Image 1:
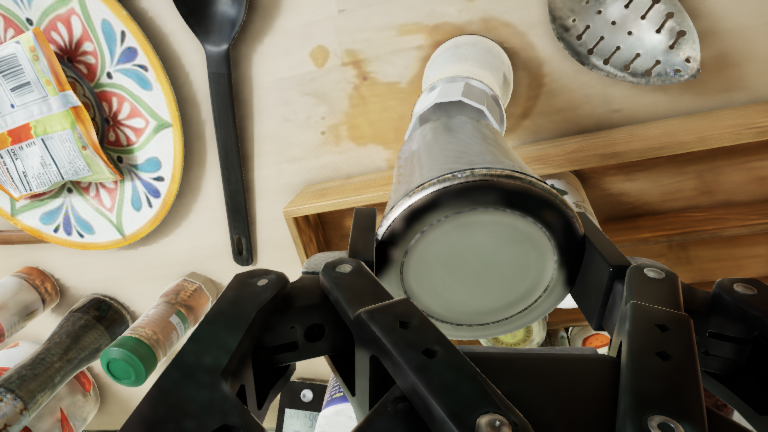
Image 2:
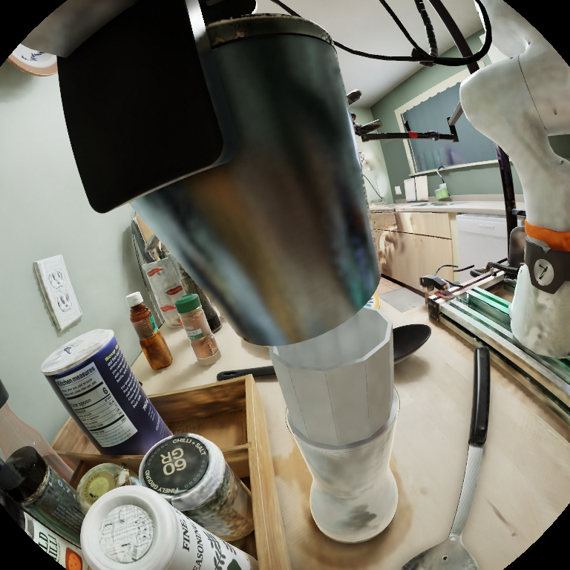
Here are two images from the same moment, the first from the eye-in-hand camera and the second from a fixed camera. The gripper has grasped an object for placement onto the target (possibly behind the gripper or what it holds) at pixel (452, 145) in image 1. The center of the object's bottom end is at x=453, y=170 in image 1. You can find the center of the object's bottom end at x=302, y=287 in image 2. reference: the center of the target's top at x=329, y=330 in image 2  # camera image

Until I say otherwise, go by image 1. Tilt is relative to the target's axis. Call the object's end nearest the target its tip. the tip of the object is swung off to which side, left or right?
left
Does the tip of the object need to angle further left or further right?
Further right
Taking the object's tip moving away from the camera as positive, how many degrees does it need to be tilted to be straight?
7.4°
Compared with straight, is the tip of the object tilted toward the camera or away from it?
The tip is tilted 7.4° toward the camera.
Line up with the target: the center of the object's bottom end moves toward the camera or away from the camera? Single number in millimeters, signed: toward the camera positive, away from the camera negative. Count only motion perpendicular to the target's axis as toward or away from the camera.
5.0
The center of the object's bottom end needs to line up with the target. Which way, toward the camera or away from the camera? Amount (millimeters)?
toward, 5.0 mm
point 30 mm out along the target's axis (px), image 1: x=446, y=168
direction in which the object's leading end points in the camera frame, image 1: [0.00, -0.57, 0.82]
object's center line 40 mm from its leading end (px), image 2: x=242, y=160
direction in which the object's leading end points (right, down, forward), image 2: [0.40, 0.81, 0.44]
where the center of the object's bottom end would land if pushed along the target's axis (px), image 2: x=313, y=336
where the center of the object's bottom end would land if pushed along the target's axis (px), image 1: x=455, y=157
